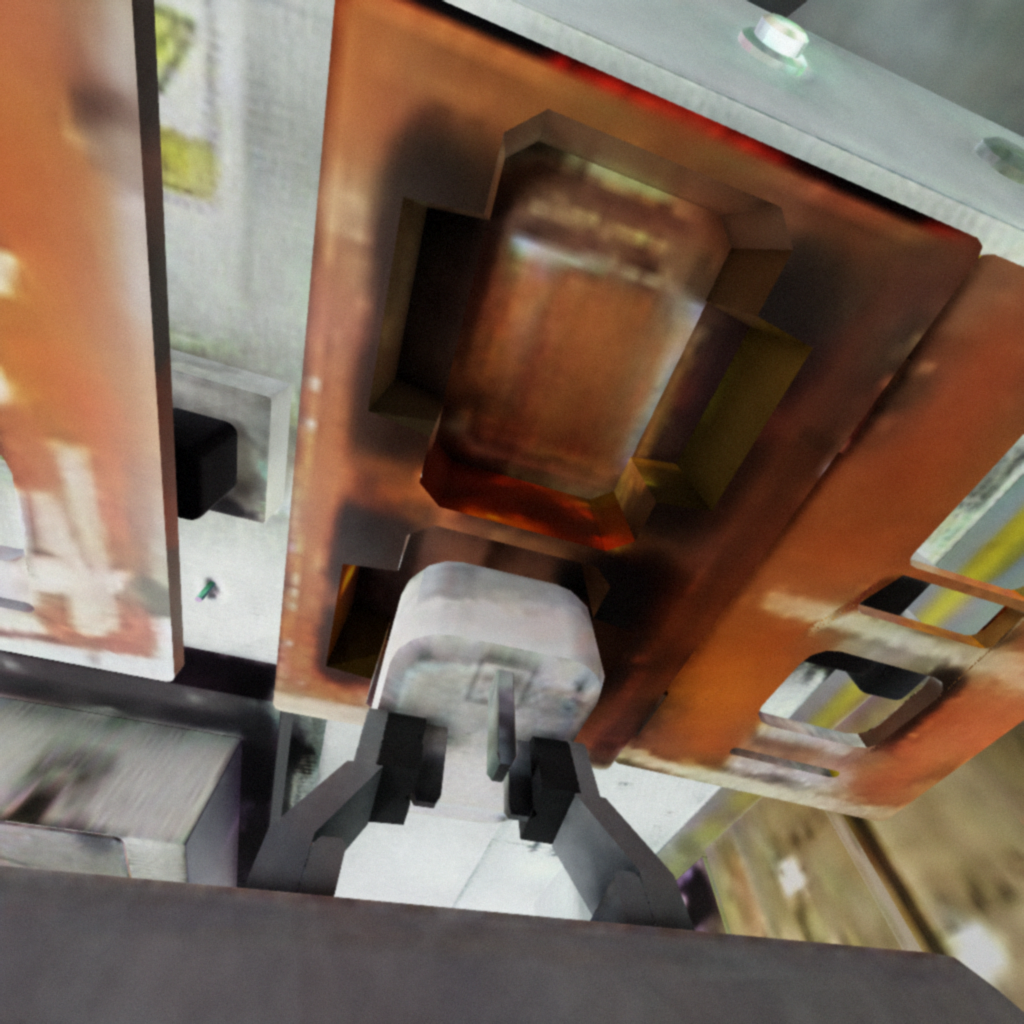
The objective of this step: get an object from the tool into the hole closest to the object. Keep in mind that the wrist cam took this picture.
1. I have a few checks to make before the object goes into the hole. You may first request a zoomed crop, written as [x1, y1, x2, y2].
[290, 320, 780, 810]
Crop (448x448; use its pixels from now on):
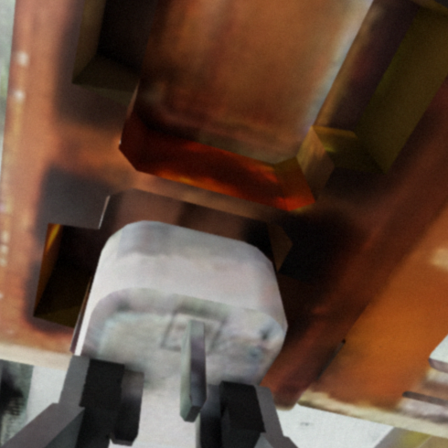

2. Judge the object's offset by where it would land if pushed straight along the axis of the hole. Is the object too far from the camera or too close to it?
Too far from the camera, by 3.4 mm.

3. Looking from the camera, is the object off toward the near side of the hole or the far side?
Far side

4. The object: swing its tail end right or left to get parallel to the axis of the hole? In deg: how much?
left, 1°

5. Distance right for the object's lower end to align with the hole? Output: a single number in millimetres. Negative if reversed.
0.3
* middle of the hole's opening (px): [171, 301]
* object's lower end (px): [169, 311]
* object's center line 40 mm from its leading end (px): [163, 425]
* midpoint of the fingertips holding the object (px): [167, 384]
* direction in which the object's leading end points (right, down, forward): [-0.02, -0.50, 0.86]
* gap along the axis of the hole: 1.2 mm
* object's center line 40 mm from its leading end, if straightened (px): [160, 425]
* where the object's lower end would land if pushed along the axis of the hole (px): [169, 308]
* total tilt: 1°
